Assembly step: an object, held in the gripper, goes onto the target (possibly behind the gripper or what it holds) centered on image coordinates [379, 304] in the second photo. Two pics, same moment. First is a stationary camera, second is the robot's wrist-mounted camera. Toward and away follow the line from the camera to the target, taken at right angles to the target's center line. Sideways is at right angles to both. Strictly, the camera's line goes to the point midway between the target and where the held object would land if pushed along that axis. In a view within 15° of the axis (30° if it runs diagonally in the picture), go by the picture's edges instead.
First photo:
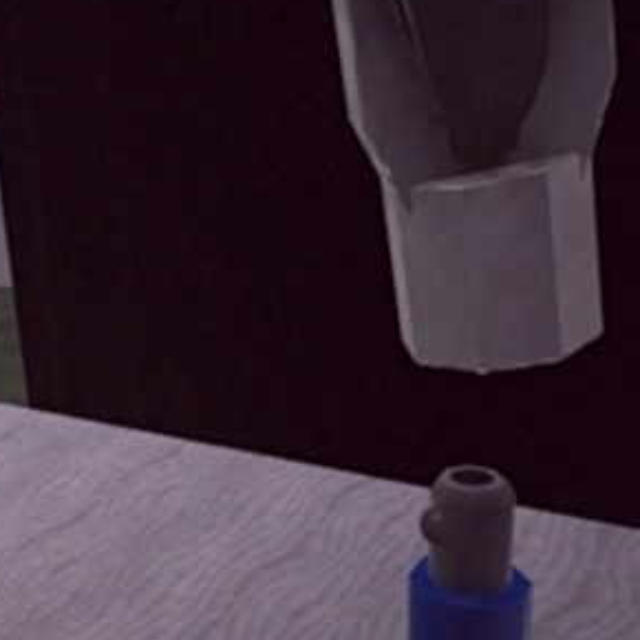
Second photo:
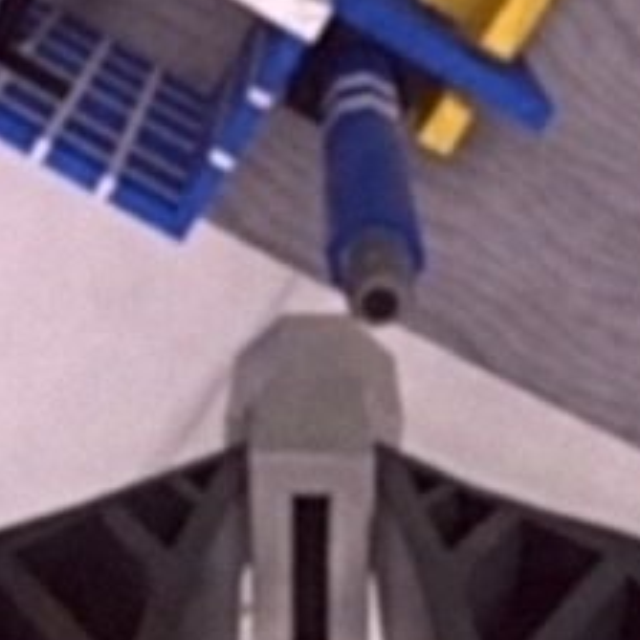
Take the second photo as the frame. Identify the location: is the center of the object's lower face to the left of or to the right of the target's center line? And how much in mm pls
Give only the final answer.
7 mm left
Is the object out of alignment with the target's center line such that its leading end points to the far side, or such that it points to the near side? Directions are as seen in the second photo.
far side
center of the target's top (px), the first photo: [472, 477]
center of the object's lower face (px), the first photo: [497, 338]
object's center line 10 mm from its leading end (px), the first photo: [487, 242]
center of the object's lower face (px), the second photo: [315, 385]
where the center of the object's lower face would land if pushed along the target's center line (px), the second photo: [315, 305]
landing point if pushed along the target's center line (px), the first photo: [491, 508]
